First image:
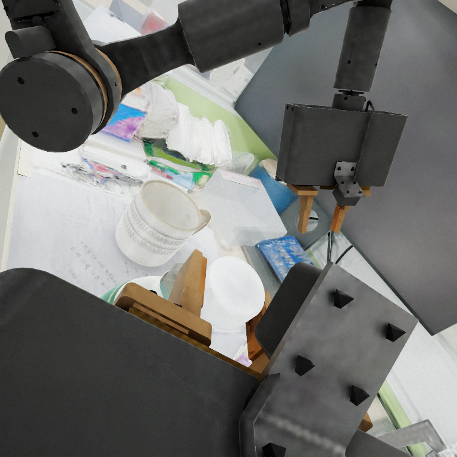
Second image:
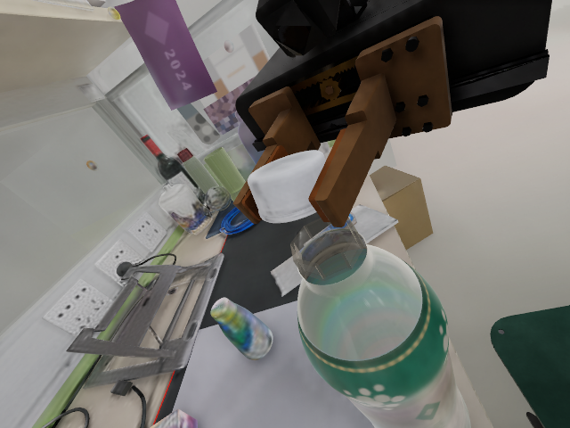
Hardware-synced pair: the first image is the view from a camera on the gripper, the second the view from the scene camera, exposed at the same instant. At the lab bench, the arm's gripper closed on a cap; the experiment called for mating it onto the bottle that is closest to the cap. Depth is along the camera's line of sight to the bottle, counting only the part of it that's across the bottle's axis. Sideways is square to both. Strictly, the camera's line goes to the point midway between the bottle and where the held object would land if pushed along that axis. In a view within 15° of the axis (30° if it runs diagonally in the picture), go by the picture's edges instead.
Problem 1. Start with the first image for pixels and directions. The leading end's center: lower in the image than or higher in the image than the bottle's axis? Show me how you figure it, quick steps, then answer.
Leading end at [219, 299], bottle at [192, 282]
Gap along the axis ≈ 8.6 mm
Pushed straight on, it lands at [209, 308]
Its miss has a component of 30.8 px down in the image
Scale that way ≈ 2.08 px/mm
Offset = 30.8 / 2.08 = 14.8 mm
Answer: Lower
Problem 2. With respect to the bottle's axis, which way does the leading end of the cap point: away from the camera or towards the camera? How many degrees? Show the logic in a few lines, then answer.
If it were straight, the cap would be seen about 51° from end-on
It's seen about 40° from end-on
Its back end leans 51 - 40 = 11° towards the camera, so its leading end points away from the camera
Answer: Away, 11°
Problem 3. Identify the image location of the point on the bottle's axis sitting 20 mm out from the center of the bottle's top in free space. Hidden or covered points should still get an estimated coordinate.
[216, 258]
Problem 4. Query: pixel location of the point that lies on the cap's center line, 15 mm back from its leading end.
[237, 285]
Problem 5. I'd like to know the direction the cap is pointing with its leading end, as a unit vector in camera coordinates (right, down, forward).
[-0.54, 0.53, 0.65]
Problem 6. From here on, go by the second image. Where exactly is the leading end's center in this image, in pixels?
[297, 202]
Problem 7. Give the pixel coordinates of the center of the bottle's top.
[321, 237]
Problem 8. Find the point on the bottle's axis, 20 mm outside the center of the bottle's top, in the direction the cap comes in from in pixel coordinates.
[296, 192]
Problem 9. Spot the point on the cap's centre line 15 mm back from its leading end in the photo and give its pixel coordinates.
[284, 166]
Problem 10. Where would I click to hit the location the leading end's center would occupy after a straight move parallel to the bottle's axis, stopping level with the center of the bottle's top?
[306, 219]
